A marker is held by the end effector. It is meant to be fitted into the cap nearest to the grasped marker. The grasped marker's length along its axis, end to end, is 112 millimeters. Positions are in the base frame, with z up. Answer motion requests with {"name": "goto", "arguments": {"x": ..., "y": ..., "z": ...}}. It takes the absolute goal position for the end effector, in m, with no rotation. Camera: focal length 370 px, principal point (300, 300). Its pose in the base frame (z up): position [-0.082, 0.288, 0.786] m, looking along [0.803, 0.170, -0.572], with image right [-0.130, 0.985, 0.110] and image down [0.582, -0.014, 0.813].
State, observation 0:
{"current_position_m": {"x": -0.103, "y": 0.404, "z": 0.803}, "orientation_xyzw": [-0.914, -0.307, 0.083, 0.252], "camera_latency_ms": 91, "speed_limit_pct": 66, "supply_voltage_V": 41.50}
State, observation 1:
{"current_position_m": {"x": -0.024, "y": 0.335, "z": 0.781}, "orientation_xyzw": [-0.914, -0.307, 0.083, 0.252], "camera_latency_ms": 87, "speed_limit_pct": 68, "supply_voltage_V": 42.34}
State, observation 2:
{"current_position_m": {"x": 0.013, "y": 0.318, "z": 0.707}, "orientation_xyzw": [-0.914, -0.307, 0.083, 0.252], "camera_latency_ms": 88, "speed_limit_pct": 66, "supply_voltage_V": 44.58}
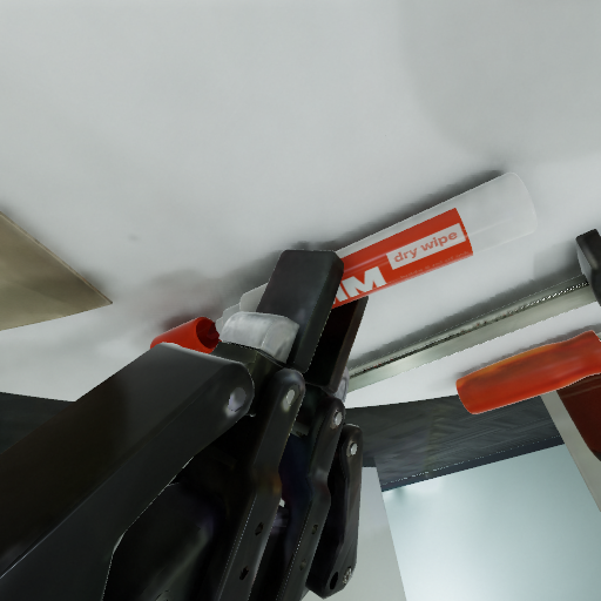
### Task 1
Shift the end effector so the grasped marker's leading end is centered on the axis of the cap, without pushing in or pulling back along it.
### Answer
{"name": "goto", "arguments": {"x": 0.013, "y": 0.318, "z": 0.707}}
